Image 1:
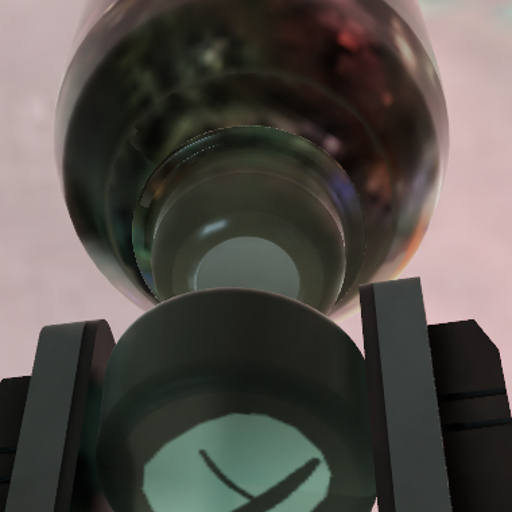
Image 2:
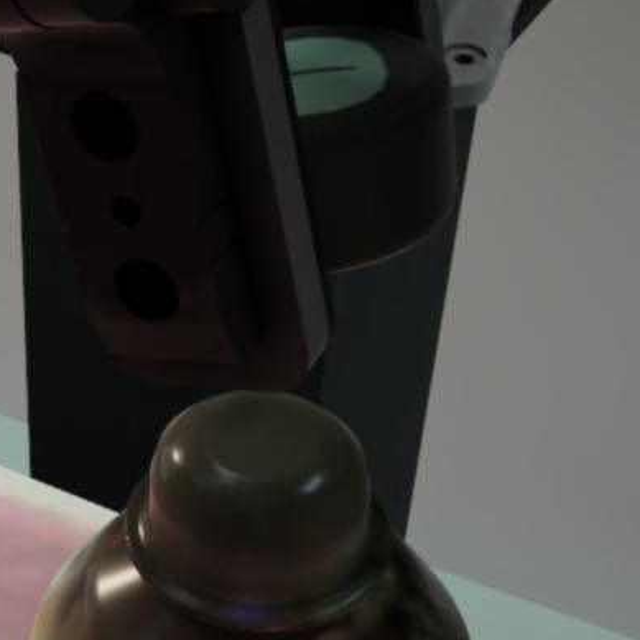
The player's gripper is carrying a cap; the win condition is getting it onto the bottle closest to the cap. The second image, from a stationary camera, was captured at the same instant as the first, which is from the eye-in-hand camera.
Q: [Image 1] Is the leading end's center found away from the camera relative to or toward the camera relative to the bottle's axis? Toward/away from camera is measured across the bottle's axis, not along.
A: Toward
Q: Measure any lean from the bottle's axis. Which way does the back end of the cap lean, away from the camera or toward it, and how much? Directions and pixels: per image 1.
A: Away from the camera, 10 degrees.
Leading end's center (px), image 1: (240, 385)
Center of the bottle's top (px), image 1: (247, 283)
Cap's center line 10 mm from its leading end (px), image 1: (236, 447)
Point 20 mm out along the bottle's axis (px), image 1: (241, 357)
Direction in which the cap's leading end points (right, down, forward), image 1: [0.05, -0.53, 0.85]
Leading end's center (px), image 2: (309, 213)
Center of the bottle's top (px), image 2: (262, 439)
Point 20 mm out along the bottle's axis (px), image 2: (274, 300)
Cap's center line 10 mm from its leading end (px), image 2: (303, 124)
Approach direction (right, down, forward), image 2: [-0.01, 0.76, 0.65]
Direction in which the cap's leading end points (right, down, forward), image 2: [0.13, 0.82, 0.56]
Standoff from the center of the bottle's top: 32.8 mm
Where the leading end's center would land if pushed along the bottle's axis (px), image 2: (286, 453)
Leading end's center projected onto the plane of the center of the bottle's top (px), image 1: (250, 258)
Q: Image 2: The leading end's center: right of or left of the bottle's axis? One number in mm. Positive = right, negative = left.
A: +2.8
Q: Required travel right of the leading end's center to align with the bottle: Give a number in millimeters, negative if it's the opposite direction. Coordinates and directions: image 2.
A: -2.8
